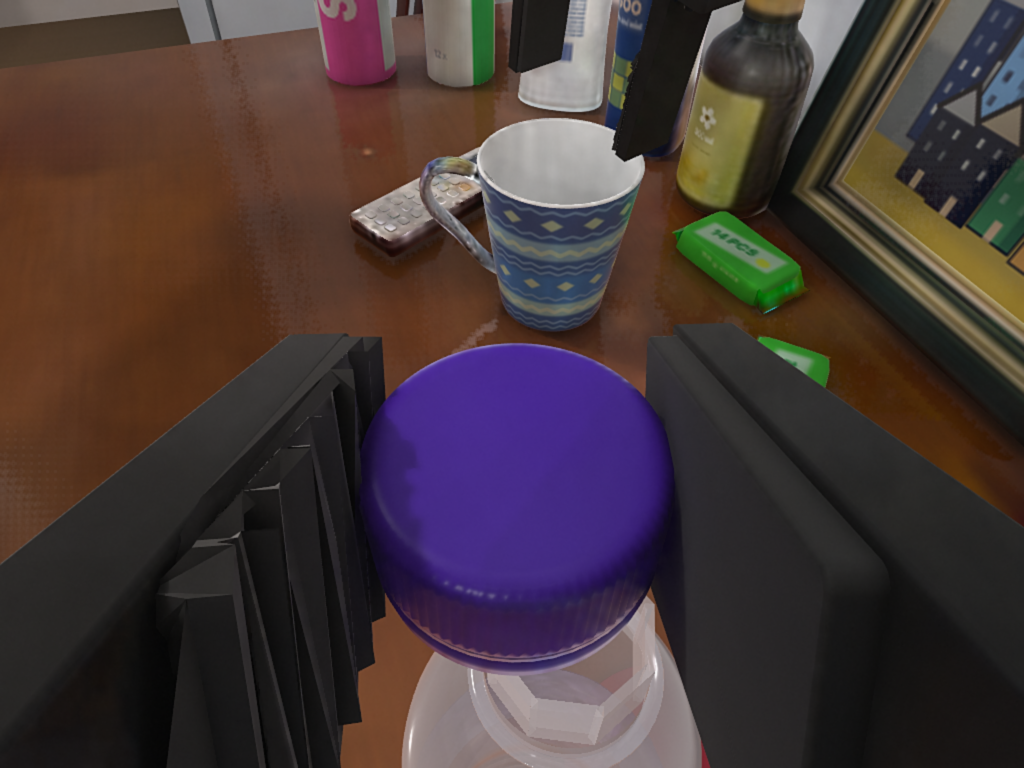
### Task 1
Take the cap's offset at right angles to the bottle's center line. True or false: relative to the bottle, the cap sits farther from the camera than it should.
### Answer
False

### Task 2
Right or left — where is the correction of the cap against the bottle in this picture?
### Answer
Right

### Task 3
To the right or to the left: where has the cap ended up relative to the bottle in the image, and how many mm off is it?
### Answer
To the left, 8.1 mm

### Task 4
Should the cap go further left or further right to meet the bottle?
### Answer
right
